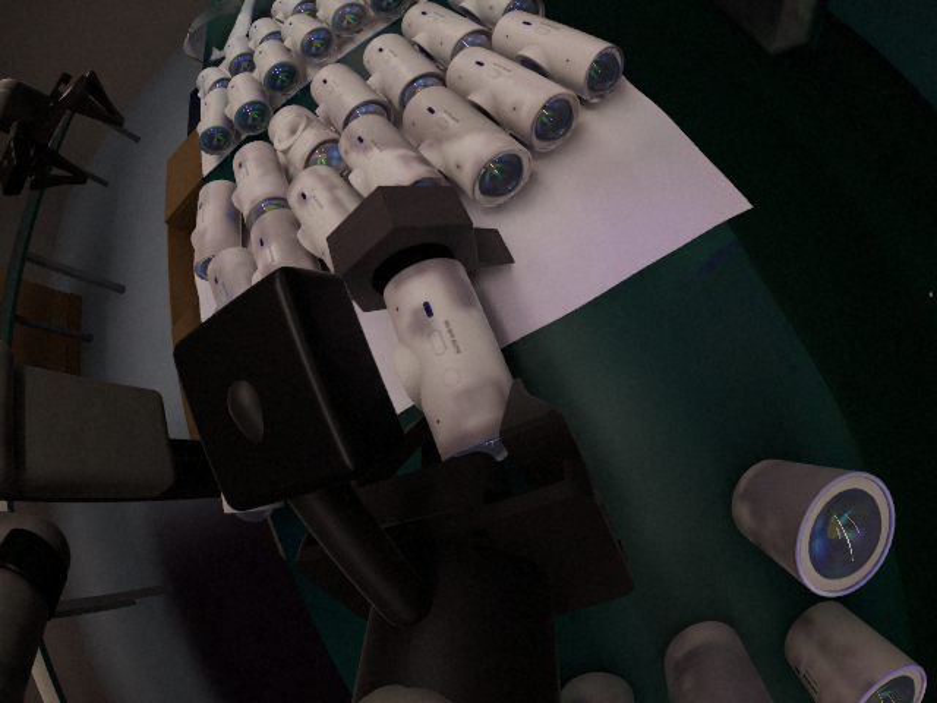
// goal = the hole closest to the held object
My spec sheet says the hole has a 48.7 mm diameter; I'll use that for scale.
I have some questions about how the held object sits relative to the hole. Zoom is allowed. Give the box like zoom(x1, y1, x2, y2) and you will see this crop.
zoom(290, 170, 590, 470)
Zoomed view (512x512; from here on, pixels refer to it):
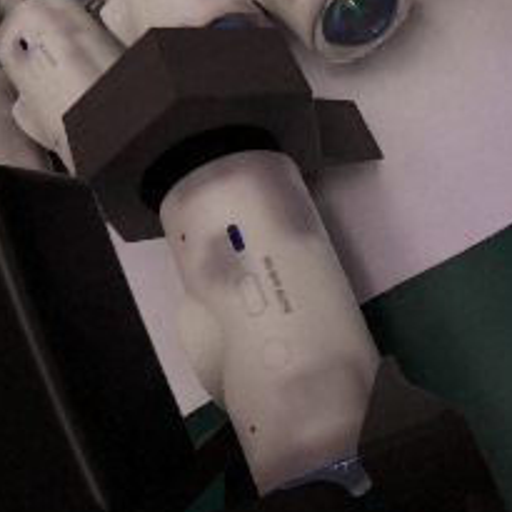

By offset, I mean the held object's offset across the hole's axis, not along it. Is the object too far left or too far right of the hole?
right

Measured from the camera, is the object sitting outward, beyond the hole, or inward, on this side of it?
Outward

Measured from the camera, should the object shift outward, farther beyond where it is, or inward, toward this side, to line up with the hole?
Inward

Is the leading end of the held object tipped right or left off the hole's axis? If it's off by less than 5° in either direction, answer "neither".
neither
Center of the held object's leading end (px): (228, 192)
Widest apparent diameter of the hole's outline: 150 px
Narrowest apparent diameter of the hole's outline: 78 px
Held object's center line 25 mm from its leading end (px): (254, 257)
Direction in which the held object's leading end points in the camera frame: [-0.36, -0.88, 0.30]
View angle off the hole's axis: 59°
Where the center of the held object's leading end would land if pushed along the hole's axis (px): (222, 178)
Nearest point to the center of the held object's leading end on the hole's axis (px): (216, 187)
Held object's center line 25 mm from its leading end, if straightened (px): (254, 256)
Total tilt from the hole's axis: 1°
